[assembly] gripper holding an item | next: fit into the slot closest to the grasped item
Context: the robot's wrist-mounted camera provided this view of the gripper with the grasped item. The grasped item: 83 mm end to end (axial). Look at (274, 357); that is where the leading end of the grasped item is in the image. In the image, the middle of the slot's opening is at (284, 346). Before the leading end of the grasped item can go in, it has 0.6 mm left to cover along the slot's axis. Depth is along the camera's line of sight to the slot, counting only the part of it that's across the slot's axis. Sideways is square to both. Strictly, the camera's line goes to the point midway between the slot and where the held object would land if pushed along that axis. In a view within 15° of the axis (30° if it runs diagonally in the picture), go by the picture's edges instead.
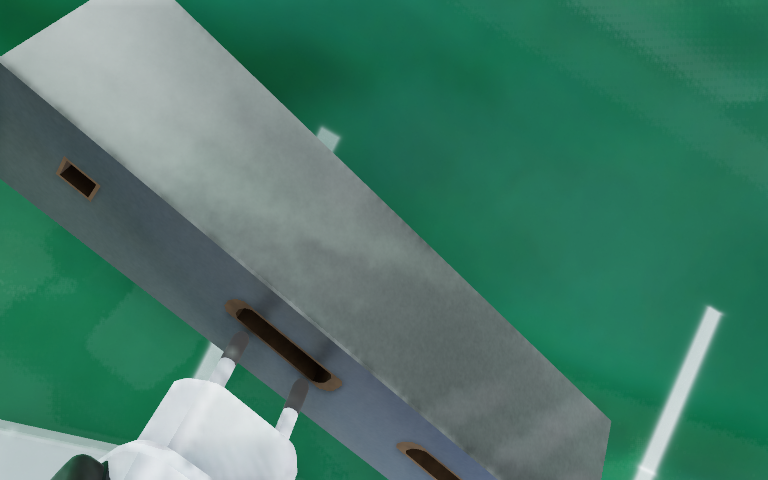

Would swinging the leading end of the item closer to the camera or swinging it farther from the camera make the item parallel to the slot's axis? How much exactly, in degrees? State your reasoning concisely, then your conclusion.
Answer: If it were straight, the item would be seen about 67° from end-on
It's seen about 51° from end-on
Its tail end leans 67 - 51 = 16° closer to the camera, so its leading end points farther from the camera
So: Closer, 16 degrees
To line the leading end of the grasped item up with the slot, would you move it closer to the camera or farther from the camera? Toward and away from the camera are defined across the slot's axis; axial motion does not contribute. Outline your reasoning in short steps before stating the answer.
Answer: Leading end at (274, 357), slot at (284, 346)
Gap along the axis ≈ 0.6 mm
Pushed straight in, it lands at (275, 355)
Its miss has a component of 12.4 px farther from the camera
Scale that way ≈ 1.82 px/mm
Offset = 12.4 / 1.82 = 6.8 mm
So: Closer
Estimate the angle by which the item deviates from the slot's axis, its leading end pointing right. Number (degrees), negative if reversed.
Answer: -5
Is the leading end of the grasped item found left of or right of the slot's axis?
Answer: Left
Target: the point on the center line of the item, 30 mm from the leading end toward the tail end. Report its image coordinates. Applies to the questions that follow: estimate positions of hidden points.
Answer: (220, 470)
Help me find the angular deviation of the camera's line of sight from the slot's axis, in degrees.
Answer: 66 degrees
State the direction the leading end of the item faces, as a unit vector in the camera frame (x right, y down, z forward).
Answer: [0.20, -0.57, 0.80]
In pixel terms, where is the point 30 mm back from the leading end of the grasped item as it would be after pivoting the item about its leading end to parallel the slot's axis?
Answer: (199, 477)
